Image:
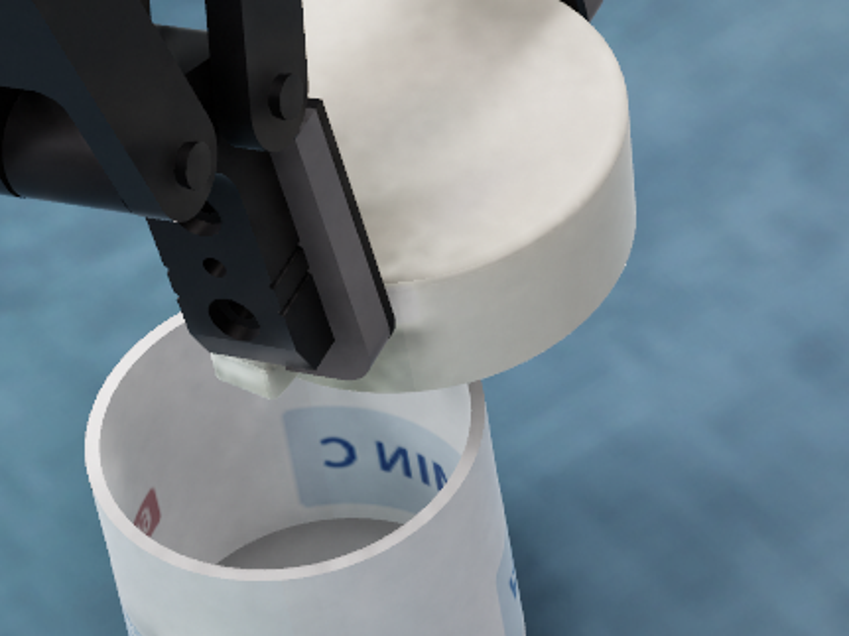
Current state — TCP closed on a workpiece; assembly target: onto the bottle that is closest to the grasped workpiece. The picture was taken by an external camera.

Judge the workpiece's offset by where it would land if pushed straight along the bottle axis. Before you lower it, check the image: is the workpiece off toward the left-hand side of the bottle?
No

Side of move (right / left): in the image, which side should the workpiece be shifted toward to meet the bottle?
Left

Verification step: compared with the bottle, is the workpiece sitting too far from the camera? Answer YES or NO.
YES

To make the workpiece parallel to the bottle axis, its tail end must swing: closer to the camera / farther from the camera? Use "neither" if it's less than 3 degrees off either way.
neither
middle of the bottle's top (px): [284, 425]
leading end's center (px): [416, 234]
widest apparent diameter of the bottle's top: 405 px
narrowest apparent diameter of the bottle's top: 296 px
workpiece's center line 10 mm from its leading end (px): [405, 174]
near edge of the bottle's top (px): [310, 577]
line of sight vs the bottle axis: 43 degrees
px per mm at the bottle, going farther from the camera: 6.1

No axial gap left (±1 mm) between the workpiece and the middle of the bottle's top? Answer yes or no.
no
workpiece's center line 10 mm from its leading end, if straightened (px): [406, 176]
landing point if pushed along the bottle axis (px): [427, 294]
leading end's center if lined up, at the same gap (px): [271, 366]
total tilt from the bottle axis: 1 degree
